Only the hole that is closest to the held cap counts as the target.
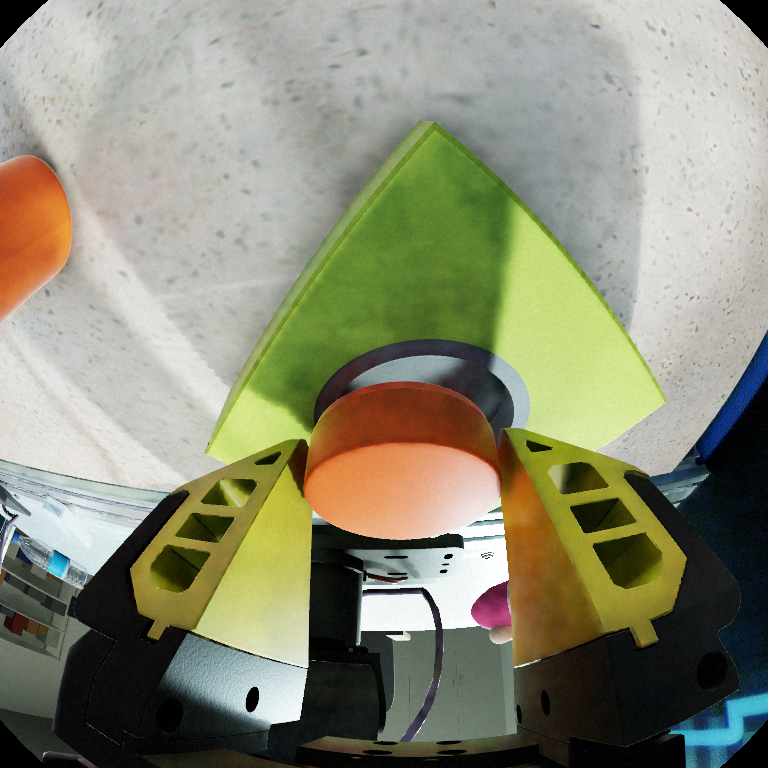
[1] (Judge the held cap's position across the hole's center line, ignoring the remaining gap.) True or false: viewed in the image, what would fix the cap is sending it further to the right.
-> True
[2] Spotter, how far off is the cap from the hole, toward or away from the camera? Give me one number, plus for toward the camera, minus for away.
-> -3.8 mm
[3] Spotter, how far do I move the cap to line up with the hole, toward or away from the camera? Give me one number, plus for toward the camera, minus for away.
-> +3.8 mm
